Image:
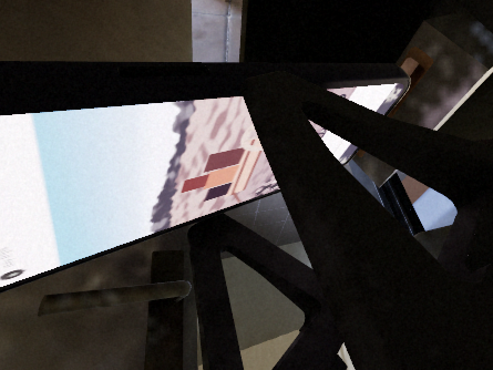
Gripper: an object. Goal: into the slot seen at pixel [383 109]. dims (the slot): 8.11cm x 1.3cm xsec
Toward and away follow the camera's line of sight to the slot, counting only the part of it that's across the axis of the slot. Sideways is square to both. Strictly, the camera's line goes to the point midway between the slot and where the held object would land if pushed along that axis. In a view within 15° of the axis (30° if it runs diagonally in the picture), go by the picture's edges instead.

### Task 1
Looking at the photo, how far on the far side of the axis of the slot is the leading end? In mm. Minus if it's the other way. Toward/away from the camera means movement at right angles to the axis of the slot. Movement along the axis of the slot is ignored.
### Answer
-12.3
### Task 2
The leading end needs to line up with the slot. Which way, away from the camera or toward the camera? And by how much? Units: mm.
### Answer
12.3 mm away
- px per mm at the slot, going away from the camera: 1.2
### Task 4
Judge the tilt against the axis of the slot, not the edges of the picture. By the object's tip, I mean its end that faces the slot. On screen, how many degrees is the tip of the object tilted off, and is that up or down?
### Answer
12.3°, down
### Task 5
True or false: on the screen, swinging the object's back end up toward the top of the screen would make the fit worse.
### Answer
True
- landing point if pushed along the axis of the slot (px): (399, 105)
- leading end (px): (372, 122)
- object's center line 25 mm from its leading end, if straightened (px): (344, 139)
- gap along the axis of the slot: 31.0 mm
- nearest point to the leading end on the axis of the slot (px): (355, 126)
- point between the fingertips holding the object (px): (225, 164)
